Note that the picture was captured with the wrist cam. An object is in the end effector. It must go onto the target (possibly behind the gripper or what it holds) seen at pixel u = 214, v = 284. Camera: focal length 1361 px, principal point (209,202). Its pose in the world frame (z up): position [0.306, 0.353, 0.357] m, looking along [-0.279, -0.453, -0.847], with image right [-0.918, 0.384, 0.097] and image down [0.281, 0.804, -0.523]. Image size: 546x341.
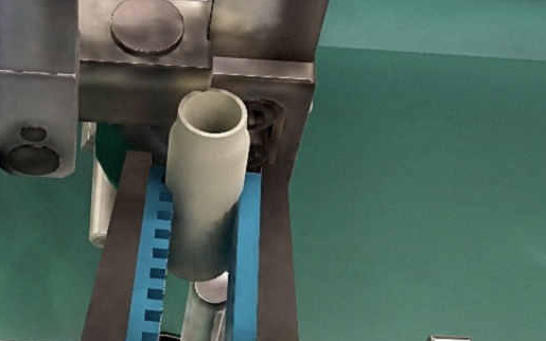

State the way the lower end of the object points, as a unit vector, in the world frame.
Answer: [0.05, 0.15, -0.99]
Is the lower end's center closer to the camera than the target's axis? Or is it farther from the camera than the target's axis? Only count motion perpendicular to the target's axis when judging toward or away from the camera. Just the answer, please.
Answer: farther
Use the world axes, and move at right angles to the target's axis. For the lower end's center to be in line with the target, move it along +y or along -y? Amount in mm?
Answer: +y, 3.1 mm
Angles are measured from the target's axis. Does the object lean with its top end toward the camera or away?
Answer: away
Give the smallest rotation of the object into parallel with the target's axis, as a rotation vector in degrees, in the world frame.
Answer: [-9, 3, 0]
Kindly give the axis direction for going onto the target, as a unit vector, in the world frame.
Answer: [0.00, 0.00, -1.00]
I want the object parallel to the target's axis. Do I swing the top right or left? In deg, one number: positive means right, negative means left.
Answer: 2
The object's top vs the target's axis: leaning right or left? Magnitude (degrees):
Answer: left, 2°
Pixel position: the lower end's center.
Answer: (195,255)
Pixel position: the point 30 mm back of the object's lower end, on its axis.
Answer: (212,114)
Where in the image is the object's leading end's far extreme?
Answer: (201,227)
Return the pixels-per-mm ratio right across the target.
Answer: 6.5
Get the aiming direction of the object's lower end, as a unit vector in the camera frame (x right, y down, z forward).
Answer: [-0.08, 0.65, 0.75]
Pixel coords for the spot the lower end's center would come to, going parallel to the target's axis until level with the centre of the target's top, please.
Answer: (192,272)
